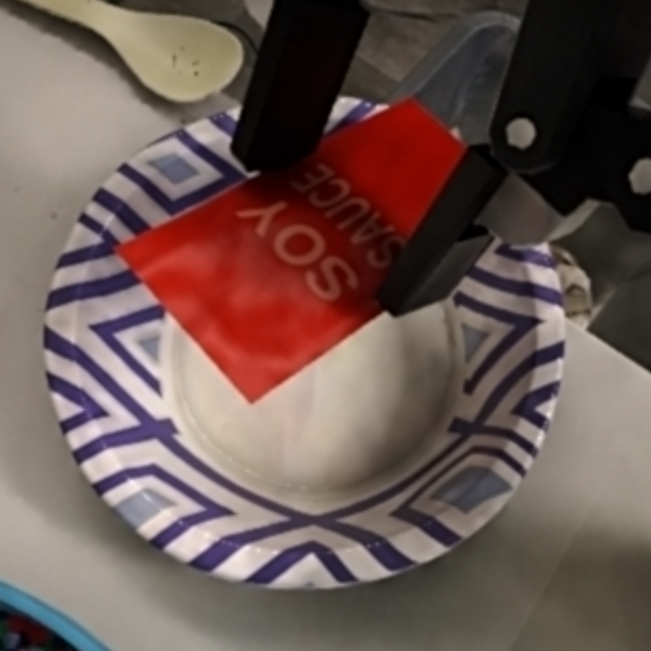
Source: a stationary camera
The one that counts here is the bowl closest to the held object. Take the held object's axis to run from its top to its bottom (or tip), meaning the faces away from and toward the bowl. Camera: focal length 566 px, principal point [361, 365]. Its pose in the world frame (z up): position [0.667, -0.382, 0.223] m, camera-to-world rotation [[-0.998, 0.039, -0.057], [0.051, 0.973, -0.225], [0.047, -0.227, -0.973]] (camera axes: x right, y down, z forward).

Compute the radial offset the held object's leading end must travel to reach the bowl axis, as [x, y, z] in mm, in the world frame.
[7.2, 9.3, 0.0]

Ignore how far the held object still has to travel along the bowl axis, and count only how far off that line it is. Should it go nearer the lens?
Yes

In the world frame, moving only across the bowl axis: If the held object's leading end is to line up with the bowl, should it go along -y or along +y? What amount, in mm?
9.3 mm +y

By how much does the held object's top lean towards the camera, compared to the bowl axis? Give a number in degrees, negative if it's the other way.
-11.9

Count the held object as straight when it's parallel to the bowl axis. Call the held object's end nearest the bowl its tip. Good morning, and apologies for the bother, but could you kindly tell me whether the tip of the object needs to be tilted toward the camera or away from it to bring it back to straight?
Away

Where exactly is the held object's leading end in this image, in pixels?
[338, 231]

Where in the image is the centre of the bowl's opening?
[314, 316]

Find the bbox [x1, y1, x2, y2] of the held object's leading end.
[115, 100, 533, 414]

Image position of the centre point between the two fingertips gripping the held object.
[331, 233]

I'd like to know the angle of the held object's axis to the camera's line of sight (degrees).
38.7

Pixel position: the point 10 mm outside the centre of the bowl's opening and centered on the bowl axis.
[313, 305]

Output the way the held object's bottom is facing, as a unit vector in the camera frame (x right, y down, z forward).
[-0.11, 0.42, 0.90]

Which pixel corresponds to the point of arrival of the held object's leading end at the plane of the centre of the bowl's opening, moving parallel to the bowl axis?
[337, 285]
